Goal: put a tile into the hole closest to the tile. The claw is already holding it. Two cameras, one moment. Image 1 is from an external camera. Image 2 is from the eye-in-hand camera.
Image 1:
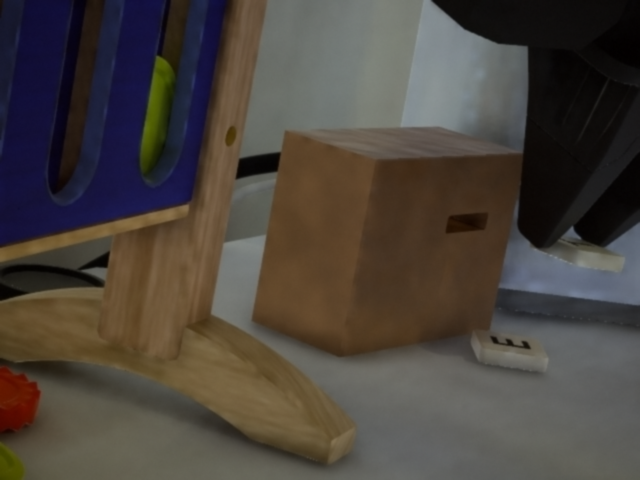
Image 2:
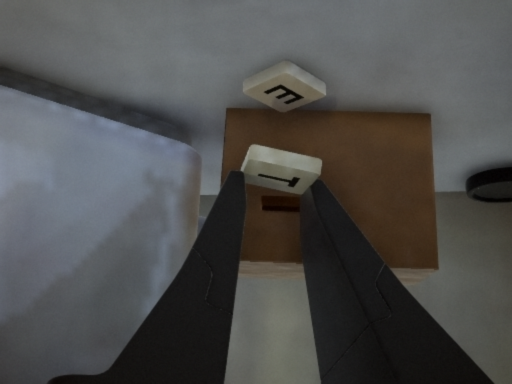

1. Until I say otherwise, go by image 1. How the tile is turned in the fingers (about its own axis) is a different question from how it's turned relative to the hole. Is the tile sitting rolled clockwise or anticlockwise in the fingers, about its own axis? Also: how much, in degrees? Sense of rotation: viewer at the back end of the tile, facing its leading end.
Clockwise, 7 degrees
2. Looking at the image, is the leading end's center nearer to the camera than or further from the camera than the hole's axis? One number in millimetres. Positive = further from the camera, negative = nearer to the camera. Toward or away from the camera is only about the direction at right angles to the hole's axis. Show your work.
Image 1: leading end at (552, 242), hole at (467, 222)
Image 2: leading end at (272, 181), hole at (290, 204)
Let g be the gap along the axis, d the offset away from image 1's camera, and s the offset downward in image 1
s ≈ -2.4 mm
In image 1 it looks 23.8 mm out along the axis: 0.84 g + 0.54 d = 23.8
In image 2 it looks -5.6 mm across the axis (right is positive): -0.98 d + 0.21 s = -5.6
Solving: g = 25.0 mm, d = 5.2 mm
Answer: +5.2
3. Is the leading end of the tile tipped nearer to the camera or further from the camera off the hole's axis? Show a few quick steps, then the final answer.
If it were straight, the tile would be seen about 60° from end-on
It's seen about 49° from end-on
Its back end leans 60 - 49 = 11° nearer to the camera, so its leading end points further from the camera
Answer: Further
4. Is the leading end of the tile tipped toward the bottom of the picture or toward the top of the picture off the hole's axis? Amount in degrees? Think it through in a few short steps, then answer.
Leading end at (552, 242)
10 mm back along its center line: (578, 252)
If it were straight, that would be at (582, 252)
The difference has a component of 1.4 px toward the bottom of the picture
At about 3.68 px/mm, that's 1.4 / 3.68 = 0.4 mm
Its back end leans asin(0.4 / 10) = 2° that way, so its leading end points toward the top of the picture
Answer: Up, 2 degrees
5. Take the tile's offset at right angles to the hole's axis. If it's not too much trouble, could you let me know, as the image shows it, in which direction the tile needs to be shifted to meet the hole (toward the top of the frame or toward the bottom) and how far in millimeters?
Toward the bottom of the frame, 2.4 mm
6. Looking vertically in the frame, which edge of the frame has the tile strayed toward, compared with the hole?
The top edge
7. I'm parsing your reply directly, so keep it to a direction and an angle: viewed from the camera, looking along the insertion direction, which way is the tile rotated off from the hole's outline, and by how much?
clockwise 6°
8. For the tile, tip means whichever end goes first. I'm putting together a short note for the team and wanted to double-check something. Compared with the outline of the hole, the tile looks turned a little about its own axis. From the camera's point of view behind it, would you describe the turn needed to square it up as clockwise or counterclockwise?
Counterclockwise
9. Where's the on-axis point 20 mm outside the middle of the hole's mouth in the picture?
(525, 242)
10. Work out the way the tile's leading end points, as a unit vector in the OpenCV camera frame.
[-0.61, -0.27, 0.74]
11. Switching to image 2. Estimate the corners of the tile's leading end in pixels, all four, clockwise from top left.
(240, 167), (305, 181), (303, 196), (238, 182)
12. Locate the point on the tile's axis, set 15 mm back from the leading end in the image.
(282, 164)
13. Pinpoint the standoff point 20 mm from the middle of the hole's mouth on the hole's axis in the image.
(291, 184)
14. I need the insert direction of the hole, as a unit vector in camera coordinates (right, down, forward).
[0.04, 0.31, 0.95]
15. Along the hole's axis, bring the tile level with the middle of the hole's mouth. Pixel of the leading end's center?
(273, 206)
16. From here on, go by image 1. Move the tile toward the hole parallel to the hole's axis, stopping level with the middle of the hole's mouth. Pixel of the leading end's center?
(479, 217)
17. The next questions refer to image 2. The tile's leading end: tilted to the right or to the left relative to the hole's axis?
Left
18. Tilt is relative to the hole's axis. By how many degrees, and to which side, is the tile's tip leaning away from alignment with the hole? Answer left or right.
12 degrees, left
